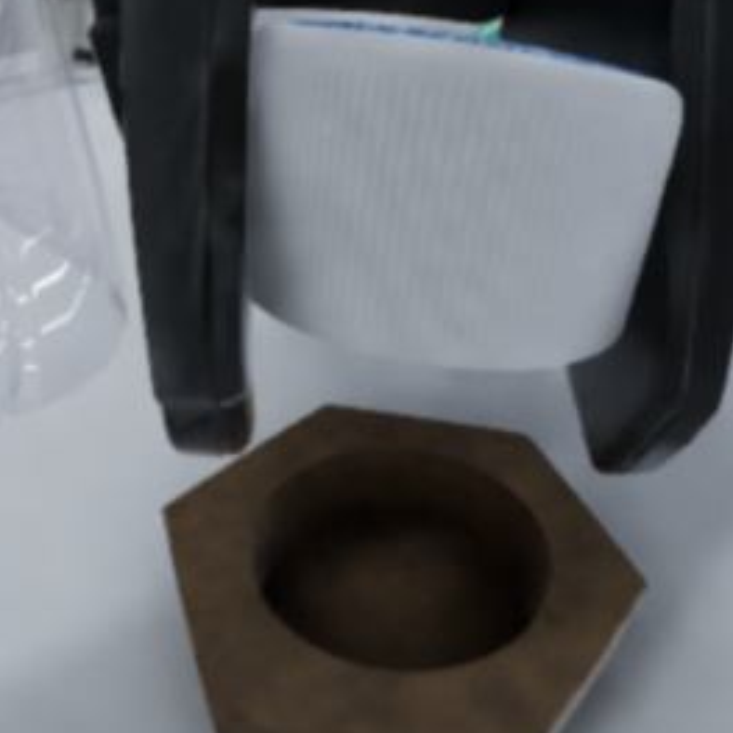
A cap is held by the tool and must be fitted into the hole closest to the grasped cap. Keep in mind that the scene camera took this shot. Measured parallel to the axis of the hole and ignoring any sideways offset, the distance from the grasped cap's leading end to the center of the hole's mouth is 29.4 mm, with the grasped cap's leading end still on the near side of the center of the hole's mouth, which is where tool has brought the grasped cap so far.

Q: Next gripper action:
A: It's lined up and straight, so slide it straight in.

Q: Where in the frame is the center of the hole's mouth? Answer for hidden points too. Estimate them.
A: (402, 542)

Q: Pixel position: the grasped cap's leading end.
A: (433, 273)

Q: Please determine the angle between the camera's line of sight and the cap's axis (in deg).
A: 69°

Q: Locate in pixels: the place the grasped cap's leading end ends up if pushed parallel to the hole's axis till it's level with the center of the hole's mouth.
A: (401, 540)

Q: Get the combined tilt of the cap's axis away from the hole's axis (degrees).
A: 2°
